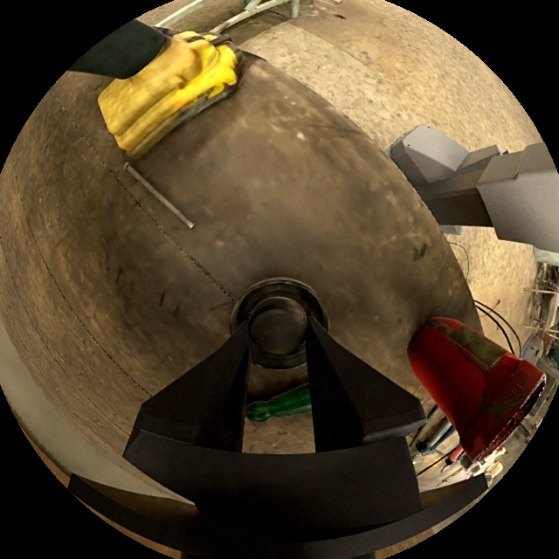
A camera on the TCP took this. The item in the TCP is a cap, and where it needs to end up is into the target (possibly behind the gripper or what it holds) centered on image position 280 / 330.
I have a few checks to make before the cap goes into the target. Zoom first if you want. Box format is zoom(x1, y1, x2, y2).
zoom(140, 190, 370, 420)
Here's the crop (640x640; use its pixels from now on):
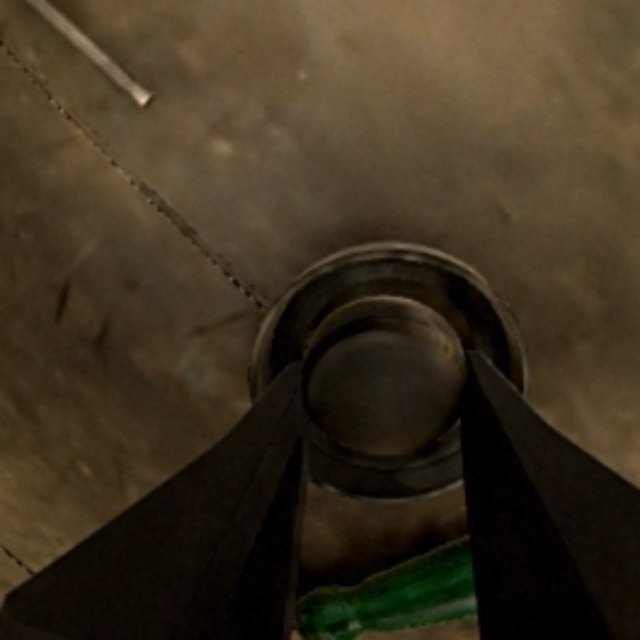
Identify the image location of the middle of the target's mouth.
(389, 391)
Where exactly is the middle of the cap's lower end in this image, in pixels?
(384, 365)
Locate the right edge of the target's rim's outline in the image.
(523, 389)
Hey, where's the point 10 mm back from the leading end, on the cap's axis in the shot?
(384, 395)
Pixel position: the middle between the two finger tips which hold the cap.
(384, 379)
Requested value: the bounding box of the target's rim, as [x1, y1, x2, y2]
[256, 259, 522, 497]
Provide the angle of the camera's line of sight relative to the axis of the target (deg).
27.0°
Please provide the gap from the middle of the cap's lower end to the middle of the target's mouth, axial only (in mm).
7.1 mm
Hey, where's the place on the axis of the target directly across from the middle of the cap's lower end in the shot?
(389, 406)
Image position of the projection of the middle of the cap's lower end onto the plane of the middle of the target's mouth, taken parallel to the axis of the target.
(385, 351)
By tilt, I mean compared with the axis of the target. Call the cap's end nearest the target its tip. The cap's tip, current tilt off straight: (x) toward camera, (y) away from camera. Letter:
x
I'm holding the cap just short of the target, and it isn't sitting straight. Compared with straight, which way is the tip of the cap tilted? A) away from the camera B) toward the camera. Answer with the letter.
B
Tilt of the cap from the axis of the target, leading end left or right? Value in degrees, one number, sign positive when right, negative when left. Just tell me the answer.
-0.4
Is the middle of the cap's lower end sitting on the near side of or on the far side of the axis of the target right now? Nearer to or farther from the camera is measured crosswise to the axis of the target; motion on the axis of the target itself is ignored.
near side
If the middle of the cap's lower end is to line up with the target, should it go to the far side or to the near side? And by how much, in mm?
far side, 9.3 mm
